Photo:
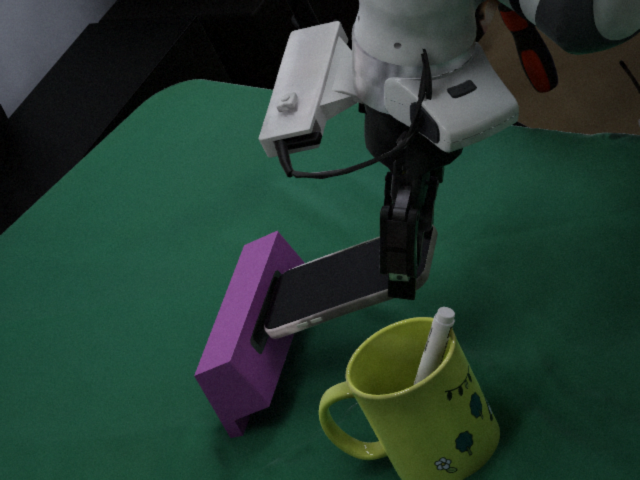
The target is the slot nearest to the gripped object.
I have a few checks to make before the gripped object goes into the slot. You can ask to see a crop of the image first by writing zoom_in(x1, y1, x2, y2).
zoom_in(230, 170, 470, 410)
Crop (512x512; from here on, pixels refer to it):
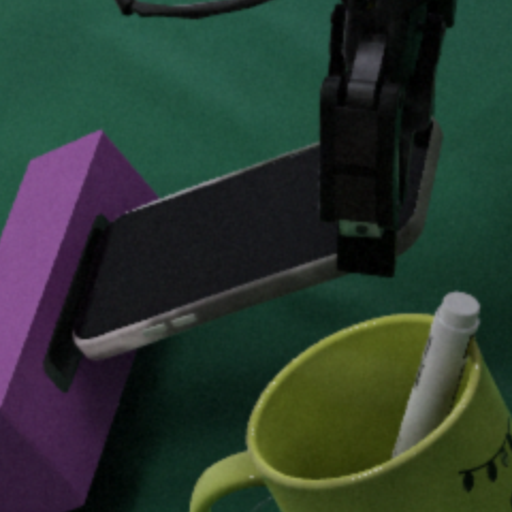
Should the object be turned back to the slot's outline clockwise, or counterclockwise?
clockwise
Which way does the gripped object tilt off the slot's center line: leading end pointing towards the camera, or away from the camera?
Towards
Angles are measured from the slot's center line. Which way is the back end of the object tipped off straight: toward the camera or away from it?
The back end is tipped away from the camera.
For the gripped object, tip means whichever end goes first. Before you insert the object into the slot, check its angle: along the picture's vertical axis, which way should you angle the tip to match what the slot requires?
Down
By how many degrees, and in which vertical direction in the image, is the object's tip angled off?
3° up
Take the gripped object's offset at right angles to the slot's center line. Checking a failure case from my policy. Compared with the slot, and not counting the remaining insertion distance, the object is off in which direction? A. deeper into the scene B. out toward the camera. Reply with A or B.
A
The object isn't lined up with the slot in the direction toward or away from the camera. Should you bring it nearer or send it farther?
Nearer
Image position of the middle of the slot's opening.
(83,302)
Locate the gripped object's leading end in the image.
(90,293)
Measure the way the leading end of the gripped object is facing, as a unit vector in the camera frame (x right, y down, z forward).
[-0.83, 0.30, 0.47]
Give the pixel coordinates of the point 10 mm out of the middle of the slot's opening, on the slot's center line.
(104,294)
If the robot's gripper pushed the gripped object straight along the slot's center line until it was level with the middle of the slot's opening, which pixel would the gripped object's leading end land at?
(84,296)
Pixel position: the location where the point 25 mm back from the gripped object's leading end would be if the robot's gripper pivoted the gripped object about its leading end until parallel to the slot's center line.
(142,271)
